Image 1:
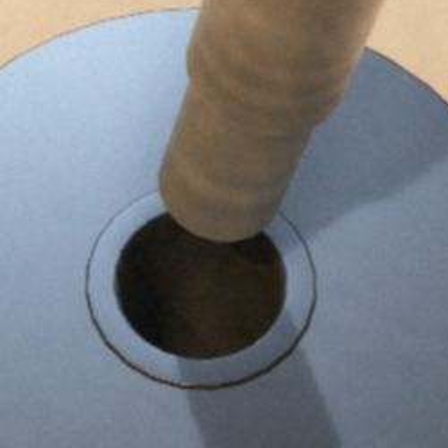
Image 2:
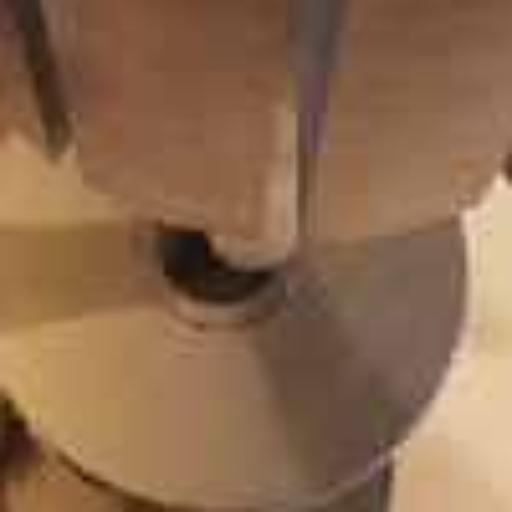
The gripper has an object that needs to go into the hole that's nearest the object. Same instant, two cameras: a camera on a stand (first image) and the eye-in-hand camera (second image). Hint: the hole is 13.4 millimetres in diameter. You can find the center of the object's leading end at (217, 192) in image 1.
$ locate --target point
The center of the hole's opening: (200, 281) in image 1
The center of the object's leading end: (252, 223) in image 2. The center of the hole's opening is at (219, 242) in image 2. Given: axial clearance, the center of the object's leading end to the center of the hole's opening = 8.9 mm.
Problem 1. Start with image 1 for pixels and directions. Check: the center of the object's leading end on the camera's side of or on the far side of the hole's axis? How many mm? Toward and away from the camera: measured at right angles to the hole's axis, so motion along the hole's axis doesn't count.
far side, 3.4 mm
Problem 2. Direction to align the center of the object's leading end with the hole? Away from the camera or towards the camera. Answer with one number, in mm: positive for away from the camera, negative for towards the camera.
-3.4
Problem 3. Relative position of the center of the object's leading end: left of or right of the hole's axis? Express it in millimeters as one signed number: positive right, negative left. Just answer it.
1.4
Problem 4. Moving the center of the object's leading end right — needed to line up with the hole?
no
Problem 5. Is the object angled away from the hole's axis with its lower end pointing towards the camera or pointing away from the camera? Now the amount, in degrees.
0.0°
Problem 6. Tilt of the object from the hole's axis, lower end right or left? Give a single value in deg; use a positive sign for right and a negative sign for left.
-10.8
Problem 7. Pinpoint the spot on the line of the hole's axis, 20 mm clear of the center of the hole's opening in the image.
(198, 158)
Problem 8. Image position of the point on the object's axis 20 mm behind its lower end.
(268, 59)
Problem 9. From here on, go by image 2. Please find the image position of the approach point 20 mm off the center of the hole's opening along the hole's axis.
(229, 153)
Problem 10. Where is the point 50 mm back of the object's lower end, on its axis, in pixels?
(270, 45)
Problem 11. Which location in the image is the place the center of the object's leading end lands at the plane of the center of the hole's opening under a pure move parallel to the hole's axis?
(247, 261)
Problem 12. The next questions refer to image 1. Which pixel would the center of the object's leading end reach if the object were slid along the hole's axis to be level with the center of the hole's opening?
(217, 245)
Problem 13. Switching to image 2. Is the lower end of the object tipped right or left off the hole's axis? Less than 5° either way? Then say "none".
none
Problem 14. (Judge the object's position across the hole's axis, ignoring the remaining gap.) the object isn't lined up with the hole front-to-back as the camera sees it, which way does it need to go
back, away from the camera
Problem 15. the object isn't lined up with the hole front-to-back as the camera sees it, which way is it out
forward, toward the camera
